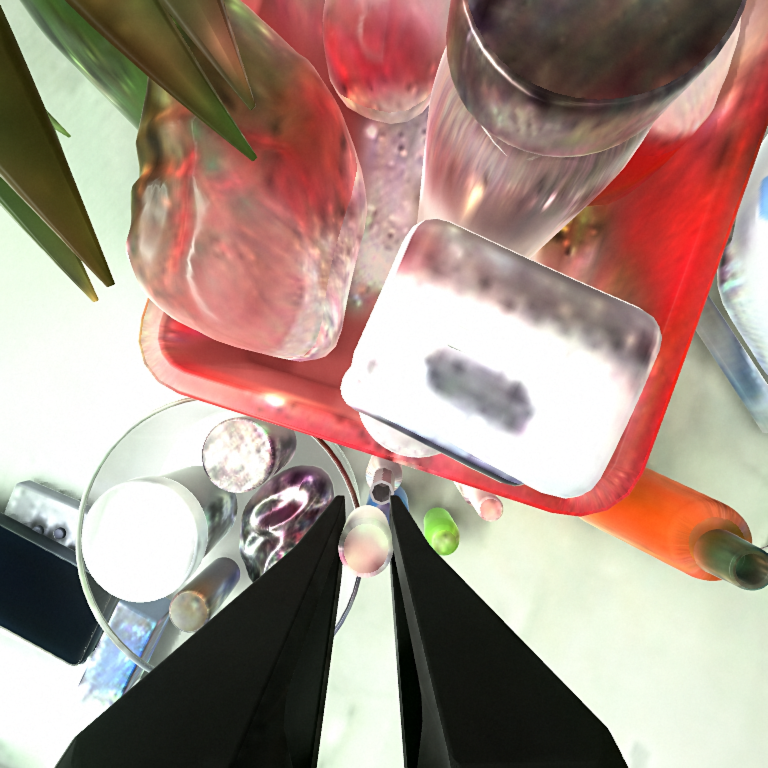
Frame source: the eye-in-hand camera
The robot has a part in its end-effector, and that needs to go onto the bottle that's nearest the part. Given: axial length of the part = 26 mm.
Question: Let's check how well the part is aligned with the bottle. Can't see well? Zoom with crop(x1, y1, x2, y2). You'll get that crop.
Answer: crop(290, 460, 460, 630)
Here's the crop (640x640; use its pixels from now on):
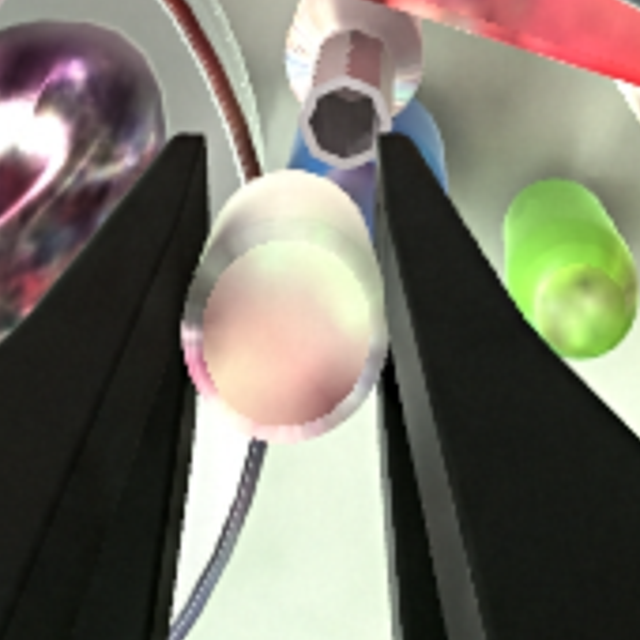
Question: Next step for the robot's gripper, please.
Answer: Swing the part's rear end 3 degrees left and 14 degrees to the far side, pivoting on its leading end. Shift the part 3.7 mm right and 1.7 mm to the near side. Then push it straight on.
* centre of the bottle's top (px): (345,122)
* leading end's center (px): (289,255)
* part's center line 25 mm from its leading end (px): (286,327)
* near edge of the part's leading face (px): (304,169)
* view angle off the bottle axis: 20 degrees
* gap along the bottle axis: 35.3 mm
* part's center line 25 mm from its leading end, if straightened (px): (257,406)
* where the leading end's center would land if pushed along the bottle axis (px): (316,129)
